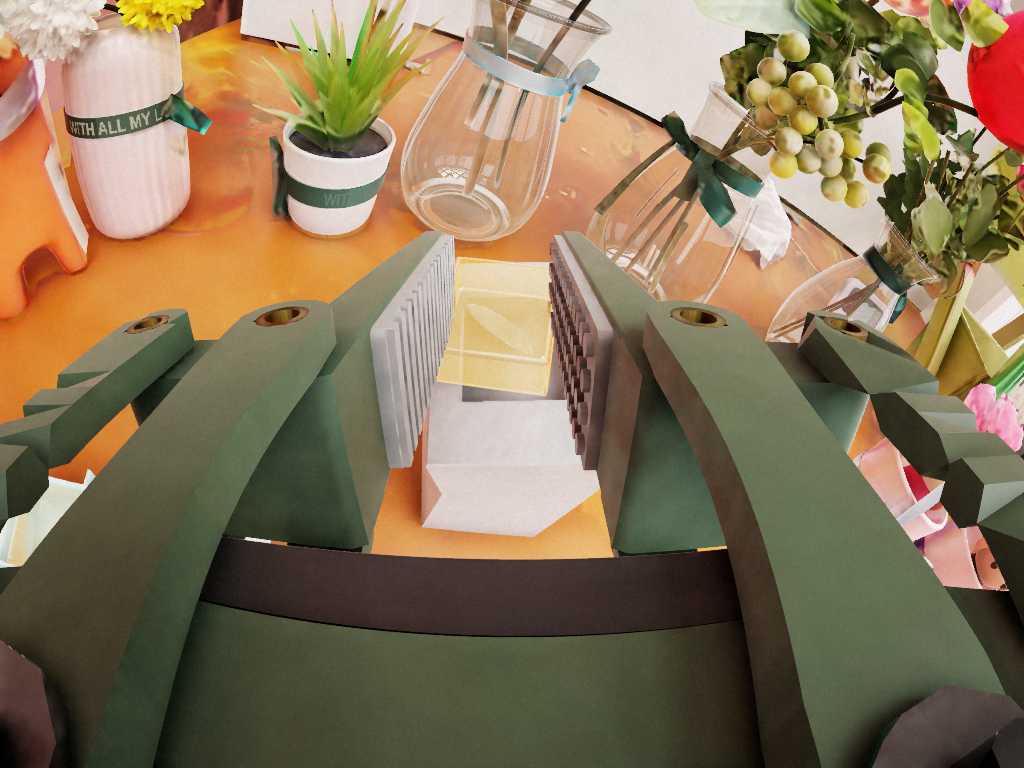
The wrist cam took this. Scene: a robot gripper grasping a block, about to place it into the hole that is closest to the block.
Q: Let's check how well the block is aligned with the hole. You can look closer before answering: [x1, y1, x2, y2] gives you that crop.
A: [360, 200, 620, 460]
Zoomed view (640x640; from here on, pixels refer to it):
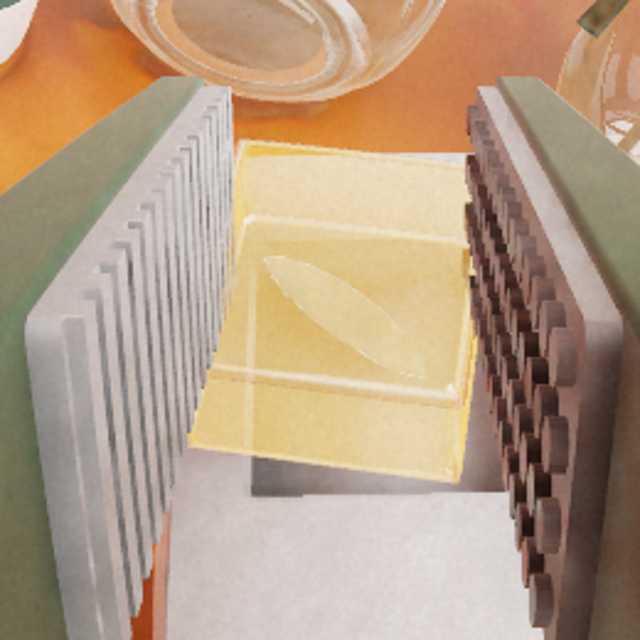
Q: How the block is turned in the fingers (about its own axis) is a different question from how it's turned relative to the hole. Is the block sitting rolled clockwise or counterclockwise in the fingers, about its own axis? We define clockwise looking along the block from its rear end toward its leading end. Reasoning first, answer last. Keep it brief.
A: Across its leading end, its midline runs from (215, 325) to (475, 358)
Square in the fingers, that would run from (213, 341) to (476, 342)
So it's rolled about 8° clockwise
Answer: clockwise
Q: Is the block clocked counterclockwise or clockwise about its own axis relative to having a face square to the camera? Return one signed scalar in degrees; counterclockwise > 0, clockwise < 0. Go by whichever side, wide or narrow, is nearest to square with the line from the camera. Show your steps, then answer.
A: Across its leading end, its midline runs from (215, 325) to (475, 358)
Square to the camera, that would run from (212, 346) to (475, 337)
So it's rolled about 11° clockwise
Answer: -11
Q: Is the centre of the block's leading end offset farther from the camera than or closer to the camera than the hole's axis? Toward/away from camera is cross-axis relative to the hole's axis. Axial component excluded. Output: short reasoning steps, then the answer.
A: Leading end at (344, 341), hole at (384, 358)
Gap along the axis ≈ 1.3 mm
Pushed straight in, it lands at (344, 347)
Its miss has a component of 11.6 px farther from the camera
Scale that way ≈ 7.67 px/mm
Offset = 11.6 / 7.67 = 1.5 mm
Answer: farther
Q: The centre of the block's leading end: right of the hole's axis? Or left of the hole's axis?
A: left
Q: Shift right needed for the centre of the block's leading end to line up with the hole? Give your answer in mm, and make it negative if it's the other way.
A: 4.5
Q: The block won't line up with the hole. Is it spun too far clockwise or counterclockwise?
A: It's spun 10° too far clockwise.
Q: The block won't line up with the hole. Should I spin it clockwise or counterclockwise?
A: Spin it 10° counterclockwise.
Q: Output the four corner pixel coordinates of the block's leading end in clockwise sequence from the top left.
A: (244, 216), (489, 245), (459, 485), (184, 448)
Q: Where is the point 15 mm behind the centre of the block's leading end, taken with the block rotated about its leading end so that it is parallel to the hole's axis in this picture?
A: (342, 263)
